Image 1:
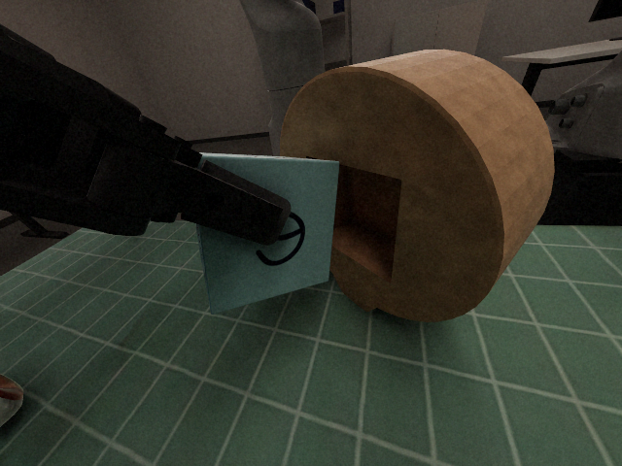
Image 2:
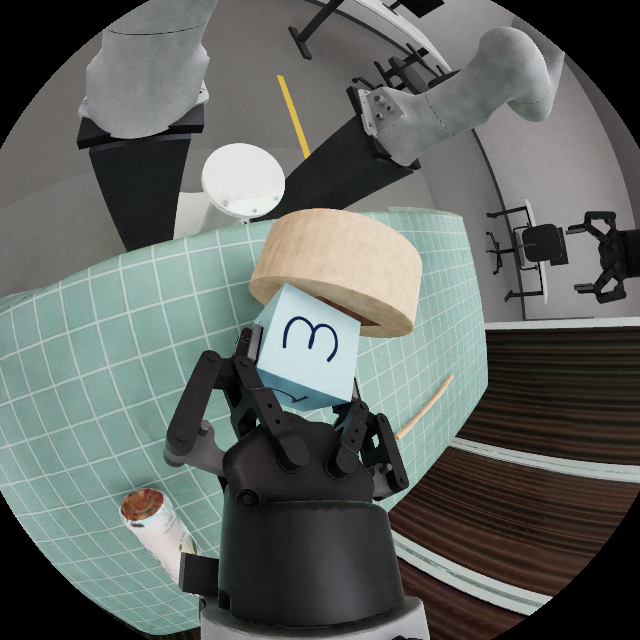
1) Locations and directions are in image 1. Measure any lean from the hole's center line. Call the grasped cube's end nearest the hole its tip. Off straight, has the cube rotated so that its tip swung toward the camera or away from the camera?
Away from the camera

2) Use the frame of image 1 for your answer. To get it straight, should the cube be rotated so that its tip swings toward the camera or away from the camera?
Toward the camera

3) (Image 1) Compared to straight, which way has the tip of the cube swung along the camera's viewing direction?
Away from the camera

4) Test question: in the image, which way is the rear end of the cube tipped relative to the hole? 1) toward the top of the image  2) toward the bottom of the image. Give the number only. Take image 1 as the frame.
1

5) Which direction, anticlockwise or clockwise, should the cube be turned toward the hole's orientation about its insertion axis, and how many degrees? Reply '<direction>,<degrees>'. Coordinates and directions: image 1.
clockwise,7.6

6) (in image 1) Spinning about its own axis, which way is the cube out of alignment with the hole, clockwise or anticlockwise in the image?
It's out anticlockwise.

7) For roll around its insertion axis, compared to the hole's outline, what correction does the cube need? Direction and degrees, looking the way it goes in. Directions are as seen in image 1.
Clockwise 7.6°

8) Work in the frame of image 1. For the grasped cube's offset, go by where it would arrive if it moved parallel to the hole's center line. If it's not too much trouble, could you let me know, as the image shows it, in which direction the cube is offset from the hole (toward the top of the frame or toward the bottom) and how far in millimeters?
Toward the top of the frame, 18.1 mm

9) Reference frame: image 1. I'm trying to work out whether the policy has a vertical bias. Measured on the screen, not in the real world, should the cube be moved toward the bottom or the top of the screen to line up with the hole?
Bottom

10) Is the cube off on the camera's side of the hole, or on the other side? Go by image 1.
the other side
